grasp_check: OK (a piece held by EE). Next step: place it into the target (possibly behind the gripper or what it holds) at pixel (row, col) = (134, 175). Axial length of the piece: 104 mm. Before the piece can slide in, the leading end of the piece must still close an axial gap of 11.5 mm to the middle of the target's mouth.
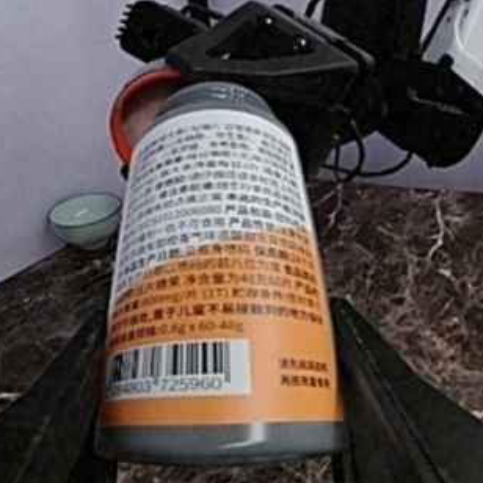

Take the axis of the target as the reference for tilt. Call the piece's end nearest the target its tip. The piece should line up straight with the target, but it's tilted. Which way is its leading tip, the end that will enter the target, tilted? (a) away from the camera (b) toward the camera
b
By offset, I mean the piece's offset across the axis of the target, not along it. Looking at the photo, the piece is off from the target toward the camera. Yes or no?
Yes
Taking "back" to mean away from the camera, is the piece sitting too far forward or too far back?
too far forward
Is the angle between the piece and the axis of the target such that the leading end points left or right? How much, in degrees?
2° left
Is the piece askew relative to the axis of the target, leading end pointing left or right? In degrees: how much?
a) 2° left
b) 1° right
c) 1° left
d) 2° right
a
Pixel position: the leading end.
(214, 130)
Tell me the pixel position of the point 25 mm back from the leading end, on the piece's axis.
(215, 185)
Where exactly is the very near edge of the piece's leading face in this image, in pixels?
(220, 80)
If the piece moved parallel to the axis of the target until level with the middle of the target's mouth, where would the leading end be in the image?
(213, 115)
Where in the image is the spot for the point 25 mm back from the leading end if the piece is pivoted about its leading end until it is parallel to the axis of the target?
(215, 168)
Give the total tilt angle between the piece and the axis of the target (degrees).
15
